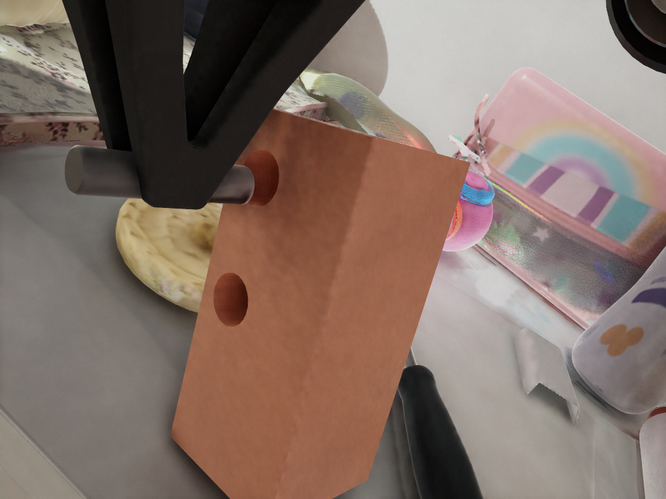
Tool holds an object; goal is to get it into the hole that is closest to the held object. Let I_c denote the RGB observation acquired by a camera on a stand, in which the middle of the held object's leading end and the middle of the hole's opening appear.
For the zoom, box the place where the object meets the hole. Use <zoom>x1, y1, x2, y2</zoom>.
<zoom>170, 130, 300, 260</zoom>
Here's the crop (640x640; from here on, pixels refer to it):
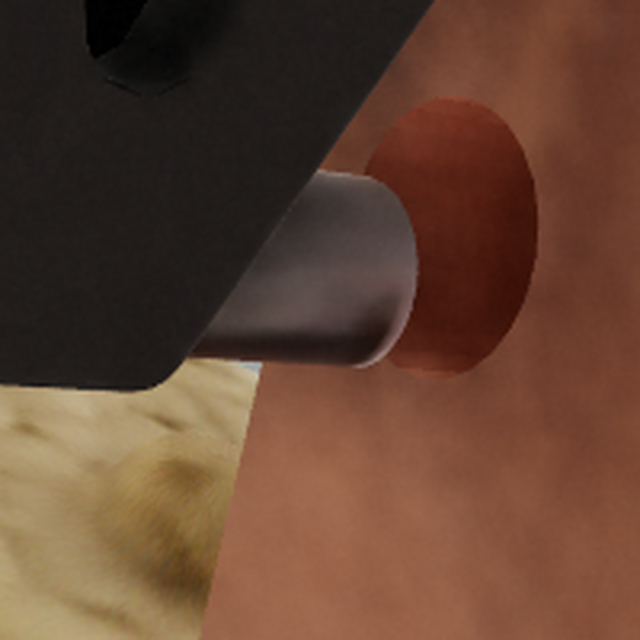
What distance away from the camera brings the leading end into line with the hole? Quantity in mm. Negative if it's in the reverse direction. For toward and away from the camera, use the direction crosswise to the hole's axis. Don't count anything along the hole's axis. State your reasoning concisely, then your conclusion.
Leading end at (378,274), hole at (440,238)
Gap along the axis ≈ 3.5 mm
Pushed straight in, it lands at (427,280)
Its miss has a component of 7.6 px further from the camera
Scale that way ≈ 12.21 px/mm
Offset = 7.6 / 12.21 = 0.6 mm
So: -0.6
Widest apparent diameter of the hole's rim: 285 px
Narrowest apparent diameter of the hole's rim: 188 px
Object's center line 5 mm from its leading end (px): (302,267)
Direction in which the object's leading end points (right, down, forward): [0.67, -0.02, 0.74]
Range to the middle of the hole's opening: 14.8 cm
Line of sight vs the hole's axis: 49°
